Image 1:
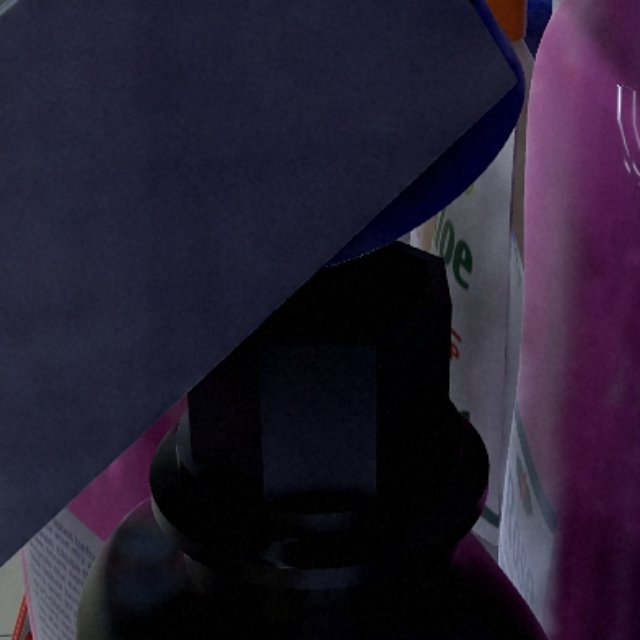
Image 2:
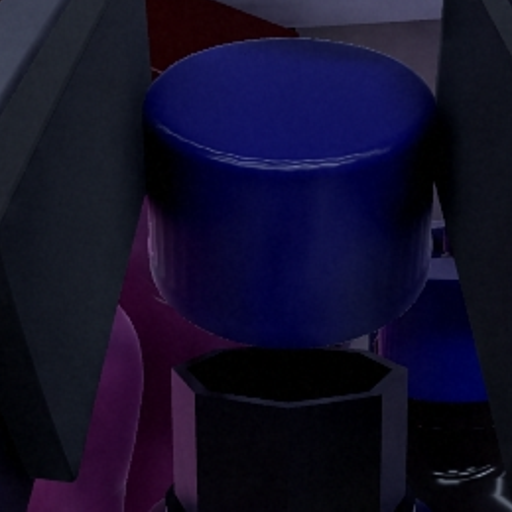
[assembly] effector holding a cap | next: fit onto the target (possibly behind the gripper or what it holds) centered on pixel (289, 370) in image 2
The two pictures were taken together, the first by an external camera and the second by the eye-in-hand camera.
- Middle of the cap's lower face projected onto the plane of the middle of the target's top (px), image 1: (363, 273)
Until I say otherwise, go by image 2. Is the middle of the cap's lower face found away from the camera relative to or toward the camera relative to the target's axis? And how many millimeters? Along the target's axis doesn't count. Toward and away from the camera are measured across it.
Away, 4 mm
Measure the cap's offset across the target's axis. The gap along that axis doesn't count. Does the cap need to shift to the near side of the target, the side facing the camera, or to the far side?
near
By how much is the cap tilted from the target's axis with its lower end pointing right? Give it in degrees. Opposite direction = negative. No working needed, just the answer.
0
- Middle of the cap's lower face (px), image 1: (363, 145)
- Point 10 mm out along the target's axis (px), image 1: (318, 169)
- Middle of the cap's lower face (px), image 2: (290, 254)
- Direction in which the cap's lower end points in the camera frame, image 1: [0.40, 0.67, 0.63]
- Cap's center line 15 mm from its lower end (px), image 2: (290, 128)
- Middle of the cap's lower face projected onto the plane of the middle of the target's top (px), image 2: (290, 360)
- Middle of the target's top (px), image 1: (320, 282)
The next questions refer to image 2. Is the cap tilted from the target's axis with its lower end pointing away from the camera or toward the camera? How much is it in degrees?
Away, 31°
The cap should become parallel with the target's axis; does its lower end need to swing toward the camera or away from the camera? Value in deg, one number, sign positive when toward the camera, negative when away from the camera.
+31
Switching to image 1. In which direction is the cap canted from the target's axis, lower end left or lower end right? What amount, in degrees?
Right, 28°
